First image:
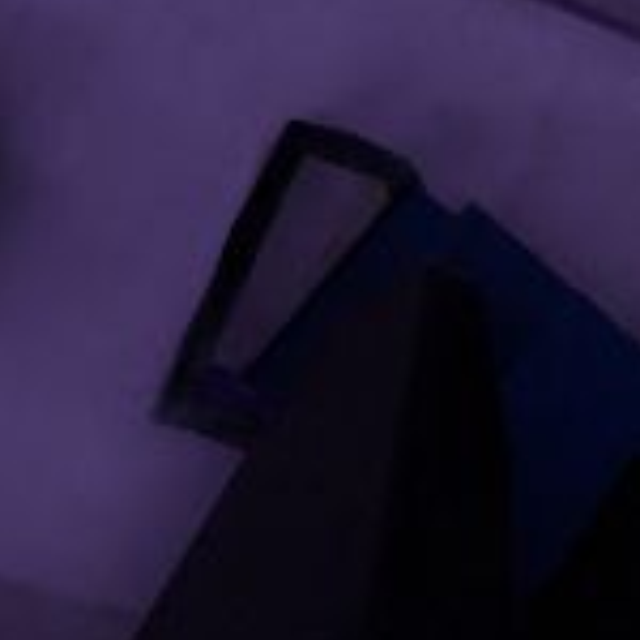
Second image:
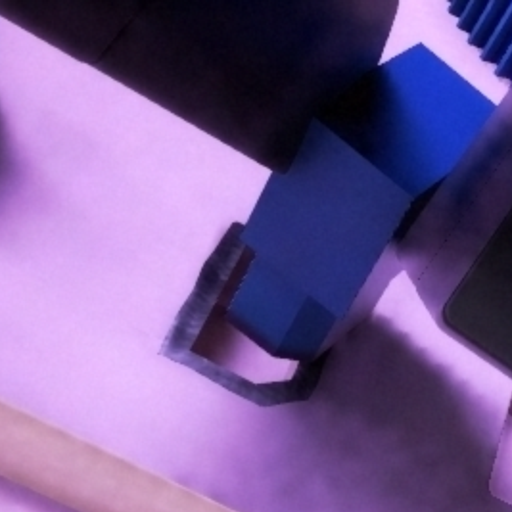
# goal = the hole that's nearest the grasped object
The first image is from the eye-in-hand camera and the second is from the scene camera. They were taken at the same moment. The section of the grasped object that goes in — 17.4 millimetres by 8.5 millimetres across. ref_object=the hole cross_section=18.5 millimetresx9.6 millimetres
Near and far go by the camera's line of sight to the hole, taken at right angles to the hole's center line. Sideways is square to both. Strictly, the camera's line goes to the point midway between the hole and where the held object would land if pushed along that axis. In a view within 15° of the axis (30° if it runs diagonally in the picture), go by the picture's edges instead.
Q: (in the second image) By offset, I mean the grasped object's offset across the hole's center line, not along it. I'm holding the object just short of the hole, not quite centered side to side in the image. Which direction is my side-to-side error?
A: Rightward.
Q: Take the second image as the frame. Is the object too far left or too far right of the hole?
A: right
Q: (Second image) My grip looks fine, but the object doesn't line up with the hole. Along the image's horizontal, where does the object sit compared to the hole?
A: To the right of it.
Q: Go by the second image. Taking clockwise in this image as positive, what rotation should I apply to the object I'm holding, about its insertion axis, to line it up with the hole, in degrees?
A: -17°
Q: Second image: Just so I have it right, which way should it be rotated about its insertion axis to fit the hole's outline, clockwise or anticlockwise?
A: Anticlockwise
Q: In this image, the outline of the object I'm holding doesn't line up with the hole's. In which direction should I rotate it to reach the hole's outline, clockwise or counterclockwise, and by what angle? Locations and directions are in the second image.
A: Counterclockwise, 17°.
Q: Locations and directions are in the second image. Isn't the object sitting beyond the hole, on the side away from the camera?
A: Yes
